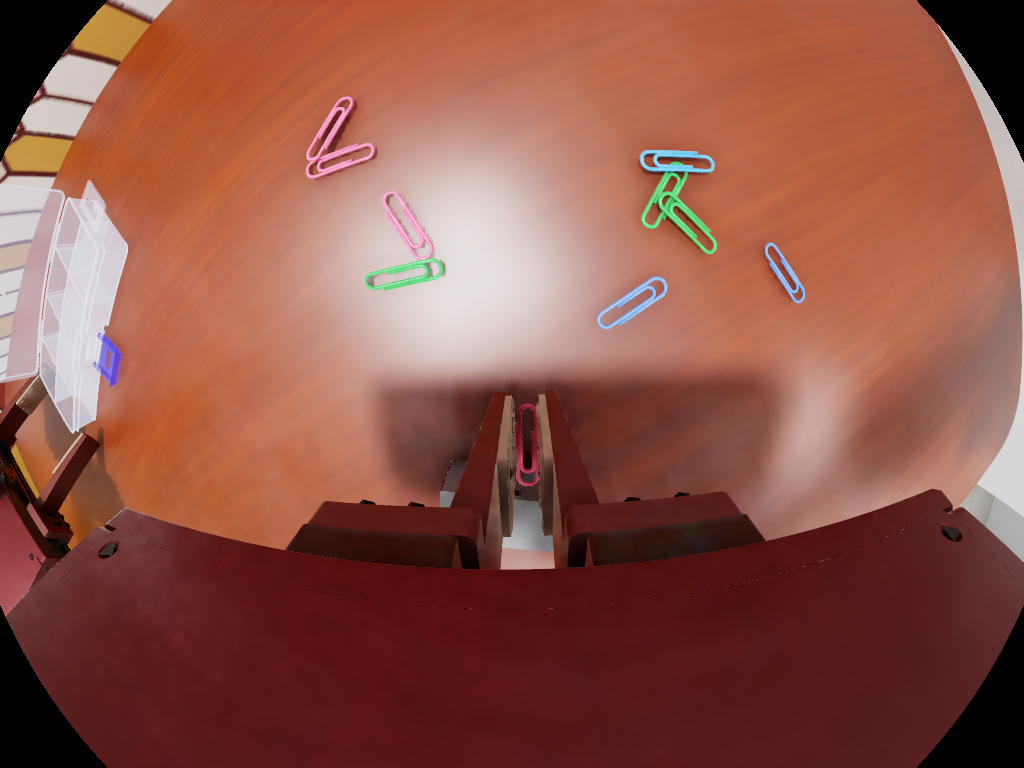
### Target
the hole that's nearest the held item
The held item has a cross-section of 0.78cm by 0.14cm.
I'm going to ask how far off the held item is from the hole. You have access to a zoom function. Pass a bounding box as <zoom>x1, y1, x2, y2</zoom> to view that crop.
<zoom>460, 400, 600, 540</zoom>
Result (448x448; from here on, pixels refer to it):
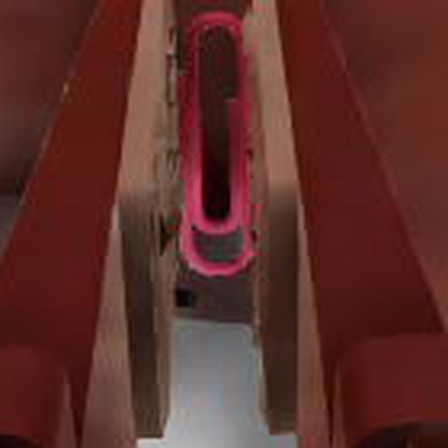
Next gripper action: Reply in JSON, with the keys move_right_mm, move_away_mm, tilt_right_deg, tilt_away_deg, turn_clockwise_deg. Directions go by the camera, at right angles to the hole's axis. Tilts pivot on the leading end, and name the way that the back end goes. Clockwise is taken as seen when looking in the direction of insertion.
{"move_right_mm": -7.1, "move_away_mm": -0.1, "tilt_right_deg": 9, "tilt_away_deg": -5, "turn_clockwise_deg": 0}
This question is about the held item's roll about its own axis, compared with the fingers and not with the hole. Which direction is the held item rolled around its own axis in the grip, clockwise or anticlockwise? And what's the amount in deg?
Anticlockwise, 1°
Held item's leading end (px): (218, 276)
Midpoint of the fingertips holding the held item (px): (212, 87)
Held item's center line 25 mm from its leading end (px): (211, 43)
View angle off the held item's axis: 64°
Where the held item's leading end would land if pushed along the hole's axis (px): (214, 302)
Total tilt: 10°
